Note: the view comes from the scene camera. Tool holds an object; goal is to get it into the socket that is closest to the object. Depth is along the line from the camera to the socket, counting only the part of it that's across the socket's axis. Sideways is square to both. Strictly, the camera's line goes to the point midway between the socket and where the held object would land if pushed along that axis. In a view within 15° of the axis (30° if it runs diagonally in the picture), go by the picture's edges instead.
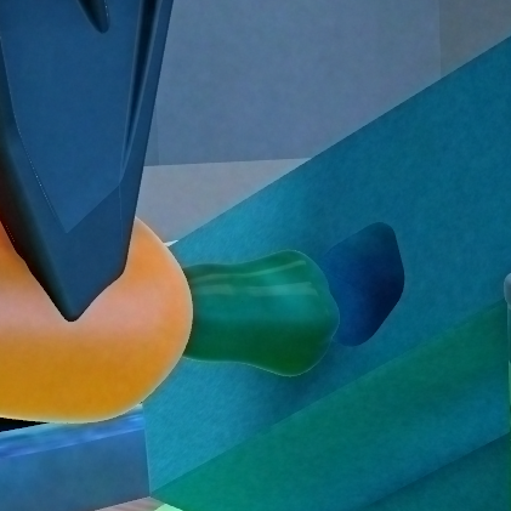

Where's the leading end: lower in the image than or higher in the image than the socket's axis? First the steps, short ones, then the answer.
Leading end at x=315, y=315, socket at x=357, y=284
Gap along the axis ≈ 4.7 mm
Pushed straight in, it lands at x=337, y=326
Its miss has a component of 46.0 px down in the image
Scale that way ≈ 6.87 px/mm
Offset = 46.0 / 6.87 = 6.7 mm
Final answer: lower

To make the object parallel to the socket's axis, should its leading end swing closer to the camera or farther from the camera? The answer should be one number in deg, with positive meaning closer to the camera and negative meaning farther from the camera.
+8

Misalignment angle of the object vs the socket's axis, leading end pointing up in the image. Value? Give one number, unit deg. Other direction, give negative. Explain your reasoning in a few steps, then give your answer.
Leading end at x=315, y=315
50 mm back along its center line: x=50, y=304
If it were straight, that would be at x=61, y=184
The difference has a component of 110.5 px down in the image
At about 7.67 px/mm, that's 110.5 / 7.67 = 14.4 mm
Its tail end leans asin(14.4 / 50) = 17° that way, so its leading end points up in the image
Final answer: +17
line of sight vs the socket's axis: 48 degrees
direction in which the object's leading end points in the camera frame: [0.65, -0.01, 0.76]
